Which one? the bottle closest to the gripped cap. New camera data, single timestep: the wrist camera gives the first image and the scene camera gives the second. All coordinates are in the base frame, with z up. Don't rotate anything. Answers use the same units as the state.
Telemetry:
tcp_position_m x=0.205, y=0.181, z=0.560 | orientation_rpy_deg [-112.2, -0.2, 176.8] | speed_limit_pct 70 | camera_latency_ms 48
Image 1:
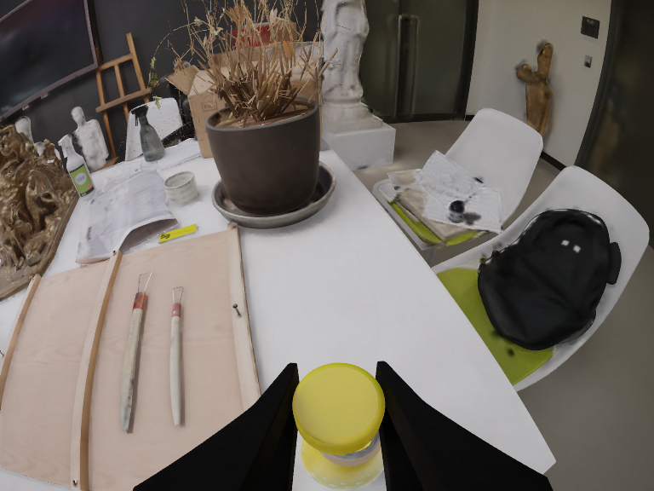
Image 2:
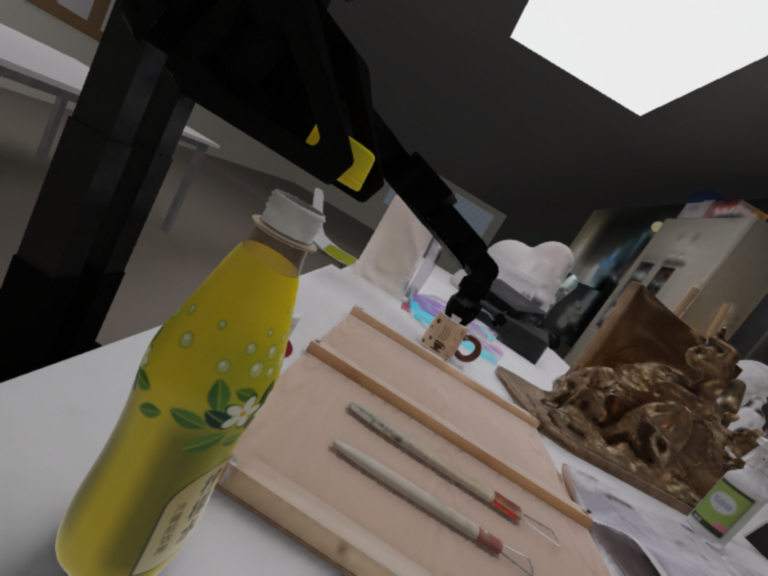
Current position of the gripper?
x=0.205, y=0.181, z=0.560
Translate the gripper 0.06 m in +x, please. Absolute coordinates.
x=0.265, y=0.181, z=0.560
